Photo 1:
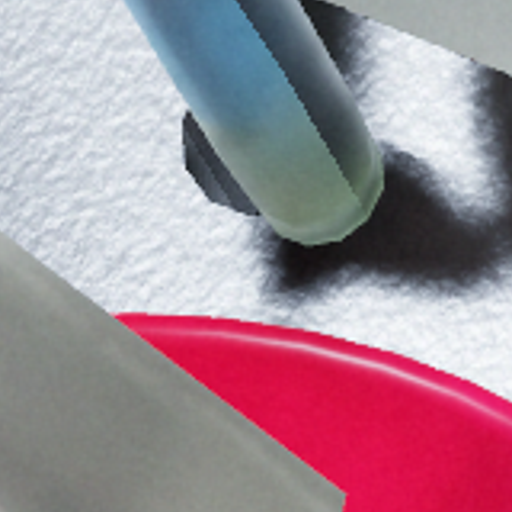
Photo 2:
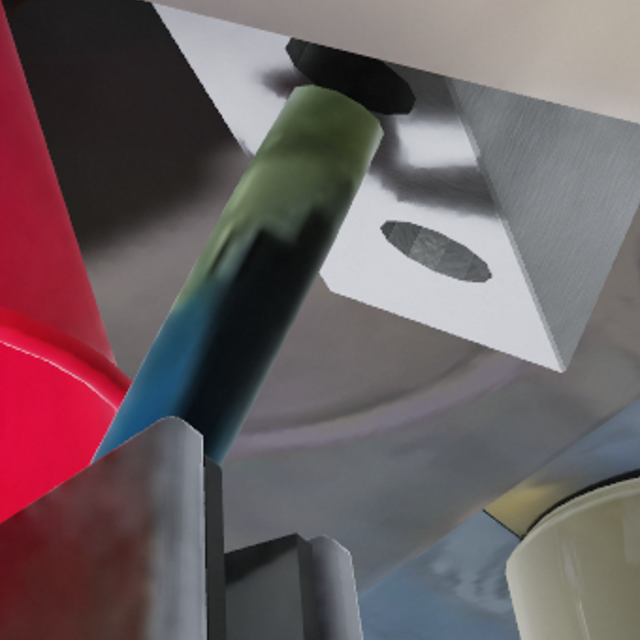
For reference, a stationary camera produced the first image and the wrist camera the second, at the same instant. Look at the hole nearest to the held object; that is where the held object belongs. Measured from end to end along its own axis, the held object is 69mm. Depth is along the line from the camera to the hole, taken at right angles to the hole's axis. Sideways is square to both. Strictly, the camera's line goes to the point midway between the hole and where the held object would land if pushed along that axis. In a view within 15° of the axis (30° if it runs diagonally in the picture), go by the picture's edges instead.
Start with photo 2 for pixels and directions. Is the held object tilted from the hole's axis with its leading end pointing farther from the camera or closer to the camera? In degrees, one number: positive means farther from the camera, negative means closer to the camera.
4
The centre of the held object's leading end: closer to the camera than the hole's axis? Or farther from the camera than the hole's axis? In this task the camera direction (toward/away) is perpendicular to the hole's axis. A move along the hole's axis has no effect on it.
Farther
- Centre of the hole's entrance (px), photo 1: (267, 130)
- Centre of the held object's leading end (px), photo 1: (321, 183)
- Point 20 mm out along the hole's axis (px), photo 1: (218, 46)
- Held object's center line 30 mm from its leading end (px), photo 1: (232, 38)
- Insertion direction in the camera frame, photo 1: [0.17, 0.31, 0.93]
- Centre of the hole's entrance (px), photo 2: (350, 75)
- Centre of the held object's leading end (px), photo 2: (336, 114)
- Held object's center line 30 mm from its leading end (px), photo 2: (193, 390)
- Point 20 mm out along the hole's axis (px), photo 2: (253, 264)
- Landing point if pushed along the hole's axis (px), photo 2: (343, 101)
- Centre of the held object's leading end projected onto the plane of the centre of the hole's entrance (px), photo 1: (324, 189)
